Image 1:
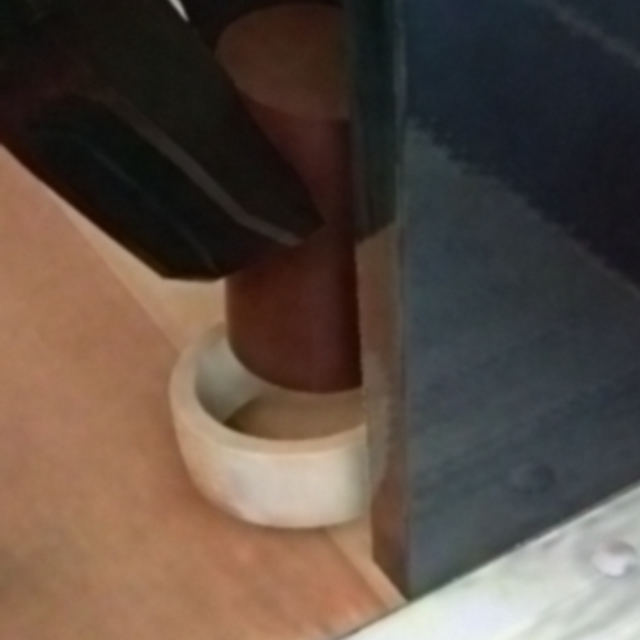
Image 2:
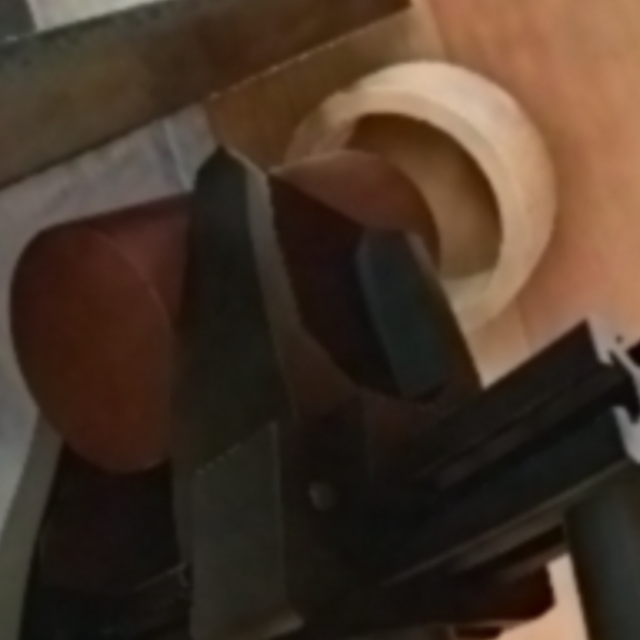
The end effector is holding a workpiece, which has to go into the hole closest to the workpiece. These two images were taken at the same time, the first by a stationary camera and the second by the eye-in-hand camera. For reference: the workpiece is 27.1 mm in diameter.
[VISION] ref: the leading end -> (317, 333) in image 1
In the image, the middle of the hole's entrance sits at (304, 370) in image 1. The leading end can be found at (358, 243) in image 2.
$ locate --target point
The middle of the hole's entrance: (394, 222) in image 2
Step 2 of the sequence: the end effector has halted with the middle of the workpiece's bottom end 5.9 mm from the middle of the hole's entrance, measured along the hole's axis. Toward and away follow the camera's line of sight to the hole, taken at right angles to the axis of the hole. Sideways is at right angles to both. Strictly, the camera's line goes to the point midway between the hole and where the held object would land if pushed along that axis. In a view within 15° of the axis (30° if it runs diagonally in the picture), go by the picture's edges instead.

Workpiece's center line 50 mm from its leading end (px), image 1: (327, 63)
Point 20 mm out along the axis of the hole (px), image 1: (288, 268)
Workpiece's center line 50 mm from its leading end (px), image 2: (91, 350)
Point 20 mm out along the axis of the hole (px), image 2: (329, 279)
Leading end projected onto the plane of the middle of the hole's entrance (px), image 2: (375, 228)
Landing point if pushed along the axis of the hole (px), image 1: (321, 361)

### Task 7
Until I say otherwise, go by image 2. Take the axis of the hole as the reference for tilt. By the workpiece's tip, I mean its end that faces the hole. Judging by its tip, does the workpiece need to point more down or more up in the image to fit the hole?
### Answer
up

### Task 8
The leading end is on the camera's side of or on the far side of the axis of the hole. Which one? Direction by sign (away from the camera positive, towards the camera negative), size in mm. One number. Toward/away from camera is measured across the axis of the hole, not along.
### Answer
3.2

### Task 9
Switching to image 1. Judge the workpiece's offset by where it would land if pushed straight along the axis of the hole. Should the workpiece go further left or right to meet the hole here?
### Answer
left

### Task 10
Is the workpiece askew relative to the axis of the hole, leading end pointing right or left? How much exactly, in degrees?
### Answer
Left, 7.0 deg

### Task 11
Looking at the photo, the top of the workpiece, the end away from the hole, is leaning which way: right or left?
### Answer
right
